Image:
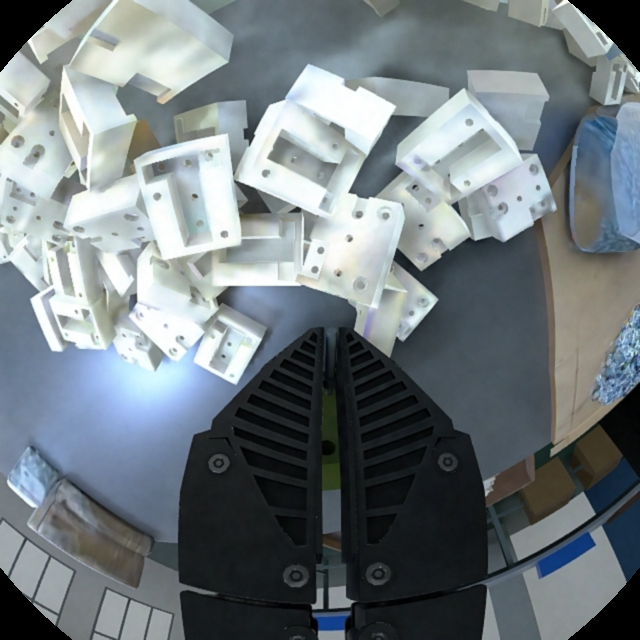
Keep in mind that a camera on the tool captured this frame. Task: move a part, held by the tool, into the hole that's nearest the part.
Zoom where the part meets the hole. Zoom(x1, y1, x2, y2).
zoom(210, 270, 420, 480)
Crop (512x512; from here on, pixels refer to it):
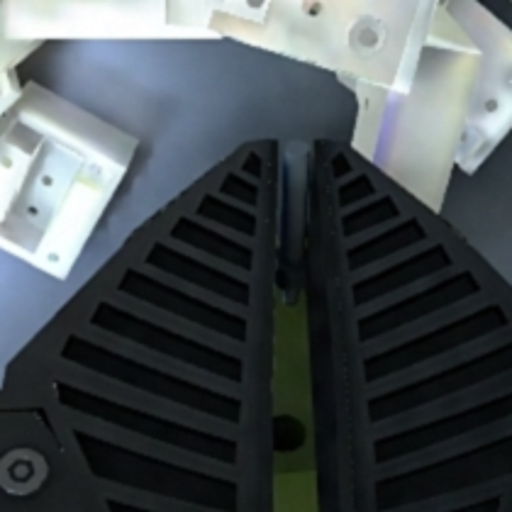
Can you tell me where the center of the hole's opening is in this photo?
(284, 433)
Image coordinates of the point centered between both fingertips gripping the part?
(293, 221)
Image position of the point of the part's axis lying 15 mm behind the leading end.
(294, 225)
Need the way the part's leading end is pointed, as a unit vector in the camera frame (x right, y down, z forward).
[-0.02, 0.84, 0.54]
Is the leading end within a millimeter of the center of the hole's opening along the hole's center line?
No
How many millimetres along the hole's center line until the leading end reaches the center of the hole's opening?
24.6 mm
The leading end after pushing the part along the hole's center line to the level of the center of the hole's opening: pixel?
(284, 402)
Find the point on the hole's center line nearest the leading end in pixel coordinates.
(289, 330)
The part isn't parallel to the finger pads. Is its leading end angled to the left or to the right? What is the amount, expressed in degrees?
1 degree left
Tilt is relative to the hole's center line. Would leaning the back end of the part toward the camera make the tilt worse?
Yes
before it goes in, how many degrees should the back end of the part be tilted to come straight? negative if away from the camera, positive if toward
-6°
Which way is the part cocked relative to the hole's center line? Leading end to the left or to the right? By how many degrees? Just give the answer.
0 degrees
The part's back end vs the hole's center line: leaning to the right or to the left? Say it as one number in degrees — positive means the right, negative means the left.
0
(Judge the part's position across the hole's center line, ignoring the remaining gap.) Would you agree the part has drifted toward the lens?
No
